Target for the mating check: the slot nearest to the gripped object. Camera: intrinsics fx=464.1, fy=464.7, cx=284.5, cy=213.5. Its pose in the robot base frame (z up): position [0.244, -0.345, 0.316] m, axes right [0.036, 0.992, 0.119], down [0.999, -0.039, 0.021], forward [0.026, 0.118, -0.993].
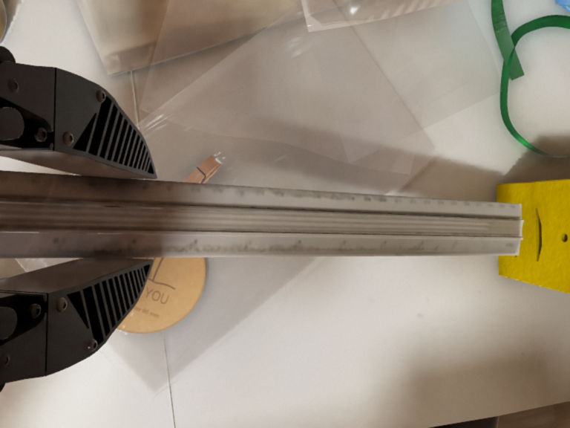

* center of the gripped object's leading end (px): (521, 229)
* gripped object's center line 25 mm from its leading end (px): (492, 228)
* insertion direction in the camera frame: [0.99, -0.04, 0.12]
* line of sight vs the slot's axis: 54.7°
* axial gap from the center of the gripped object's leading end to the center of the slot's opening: 15.6 mm
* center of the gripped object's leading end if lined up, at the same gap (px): (515, 236)
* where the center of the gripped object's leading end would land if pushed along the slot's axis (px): (544, 228)
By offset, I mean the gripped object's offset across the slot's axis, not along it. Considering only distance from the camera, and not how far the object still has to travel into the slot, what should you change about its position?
Move it farther from the camera
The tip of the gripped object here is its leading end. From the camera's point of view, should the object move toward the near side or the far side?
Toward the far side.
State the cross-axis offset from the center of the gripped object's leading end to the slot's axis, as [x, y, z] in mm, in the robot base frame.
[4.4, 0.0, -5.6]
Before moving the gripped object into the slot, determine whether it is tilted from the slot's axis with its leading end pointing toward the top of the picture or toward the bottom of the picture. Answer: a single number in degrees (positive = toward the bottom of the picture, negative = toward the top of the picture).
2.8
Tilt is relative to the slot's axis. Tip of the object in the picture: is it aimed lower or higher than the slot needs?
lower
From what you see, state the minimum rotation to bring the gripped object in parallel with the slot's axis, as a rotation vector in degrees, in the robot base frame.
[19, 0, 5]
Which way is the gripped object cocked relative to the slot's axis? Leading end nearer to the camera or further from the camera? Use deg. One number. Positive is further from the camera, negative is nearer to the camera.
19.0
